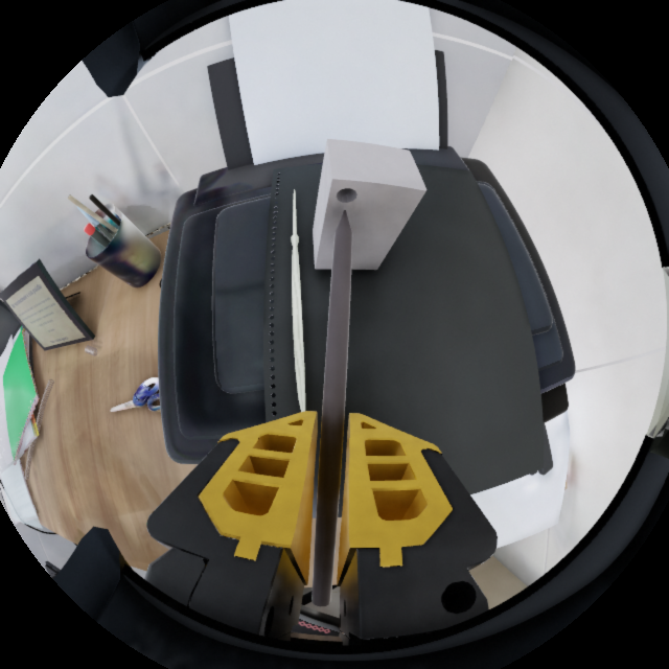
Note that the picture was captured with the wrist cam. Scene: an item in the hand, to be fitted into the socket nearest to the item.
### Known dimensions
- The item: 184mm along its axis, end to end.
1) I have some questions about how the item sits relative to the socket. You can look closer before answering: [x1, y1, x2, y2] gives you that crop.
[310, 150, 420, 260]
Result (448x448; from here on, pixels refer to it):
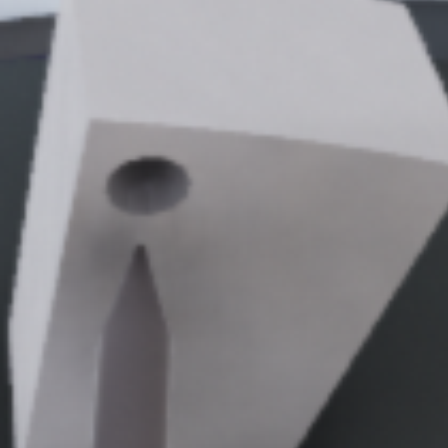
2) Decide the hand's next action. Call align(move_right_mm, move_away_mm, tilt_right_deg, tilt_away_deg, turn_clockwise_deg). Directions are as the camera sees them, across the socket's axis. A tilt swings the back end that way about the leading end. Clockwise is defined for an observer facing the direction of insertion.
align(1.9, -8.5, 8, 1, 0)
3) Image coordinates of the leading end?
(140, 245)
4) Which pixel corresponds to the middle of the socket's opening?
(148, 186)
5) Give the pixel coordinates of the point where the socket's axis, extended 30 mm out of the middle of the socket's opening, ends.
(179, 394)
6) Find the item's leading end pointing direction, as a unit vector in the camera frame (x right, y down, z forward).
[0.06, -0.97, 0.25]
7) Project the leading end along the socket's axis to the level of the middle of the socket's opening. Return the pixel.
(139, 236)
